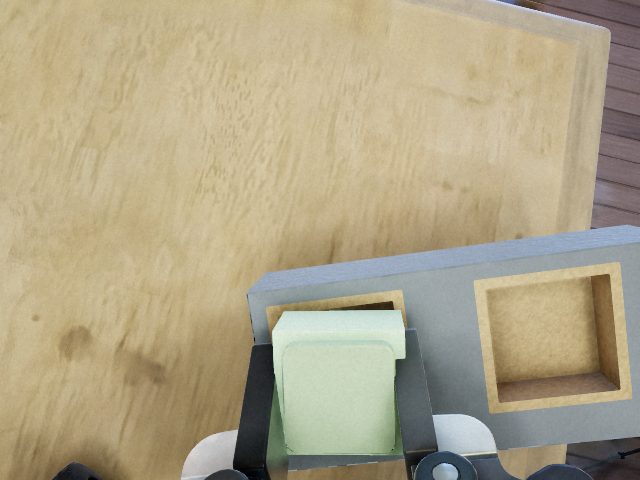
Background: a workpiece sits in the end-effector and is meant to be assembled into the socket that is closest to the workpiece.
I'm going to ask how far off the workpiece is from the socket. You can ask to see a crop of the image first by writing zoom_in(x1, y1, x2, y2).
zoom_in(240, 210, 460, 430)
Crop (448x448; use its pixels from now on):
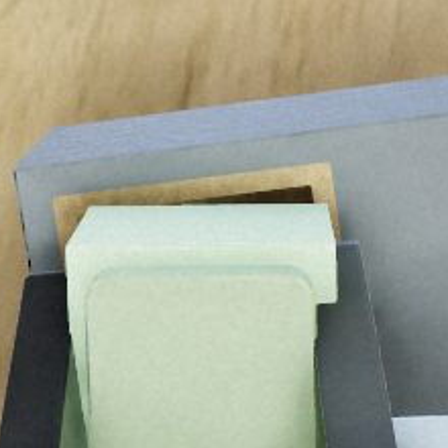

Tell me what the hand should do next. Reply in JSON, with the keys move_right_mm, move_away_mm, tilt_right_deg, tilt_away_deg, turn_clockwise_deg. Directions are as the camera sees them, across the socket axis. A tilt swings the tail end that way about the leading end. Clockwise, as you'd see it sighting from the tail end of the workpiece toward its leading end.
{"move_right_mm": -0.2, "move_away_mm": 0.3, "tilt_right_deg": 0, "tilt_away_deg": 0, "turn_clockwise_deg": -6}

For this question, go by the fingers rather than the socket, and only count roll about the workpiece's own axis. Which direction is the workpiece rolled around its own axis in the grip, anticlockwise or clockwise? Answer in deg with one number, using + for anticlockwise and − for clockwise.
-6
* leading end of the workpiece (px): (210, 319)
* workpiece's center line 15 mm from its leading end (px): (205, 360)
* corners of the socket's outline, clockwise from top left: (75, 214), (312, 184), (343, 412), (111, 437)
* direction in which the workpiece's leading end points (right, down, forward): [0.08, -0.12, 0.99]

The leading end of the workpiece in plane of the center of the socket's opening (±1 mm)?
no
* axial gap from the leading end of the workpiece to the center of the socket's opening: 3 mm
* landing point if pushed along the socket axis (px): (211, 312)
